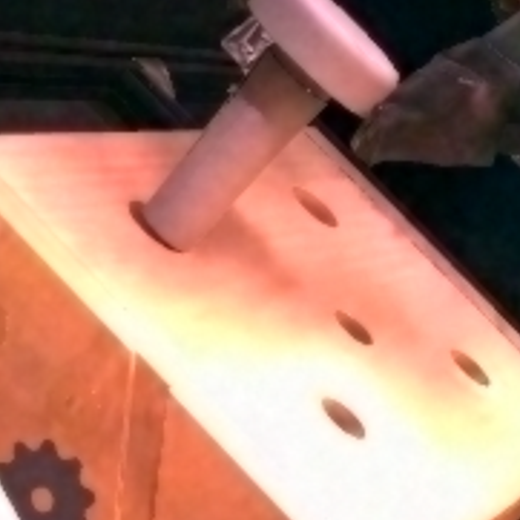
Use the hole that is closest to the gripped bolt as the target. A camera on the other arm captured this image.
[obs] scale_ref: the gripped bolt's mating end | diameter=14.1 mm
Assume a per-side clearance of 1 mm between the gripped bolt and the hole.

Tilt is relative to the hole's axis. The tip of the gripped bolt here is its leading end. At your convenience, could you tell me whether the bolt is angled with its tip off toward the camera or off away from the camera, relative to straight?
Toward

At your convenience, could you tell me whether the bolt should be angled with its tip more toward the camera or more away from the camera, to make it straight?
Away

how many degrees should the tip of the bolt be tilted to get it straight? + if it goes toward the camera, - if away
-5°

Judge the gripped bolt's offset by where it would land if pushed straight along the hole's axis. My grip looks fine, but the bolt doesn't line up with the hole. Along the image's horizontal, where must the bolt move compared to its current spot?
To the left of it.

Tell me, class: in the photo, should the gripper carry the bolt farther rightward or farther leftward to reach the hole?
It should carry it farther leftward.

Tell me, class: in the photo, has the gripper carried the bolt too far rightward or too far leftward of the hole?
It has carried it too far rightward.

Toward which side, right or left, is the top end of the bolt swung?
right

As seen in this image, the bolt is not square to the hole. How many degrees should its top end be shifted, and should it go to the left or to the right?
3 degrees, to the left

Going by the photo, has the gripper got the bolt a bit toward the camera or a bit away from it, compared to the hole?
A bit toward the camera, 2.9 mm.

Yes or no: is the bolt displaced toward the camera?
Yes

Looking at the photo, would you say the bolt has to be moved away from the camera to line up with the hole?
Yes
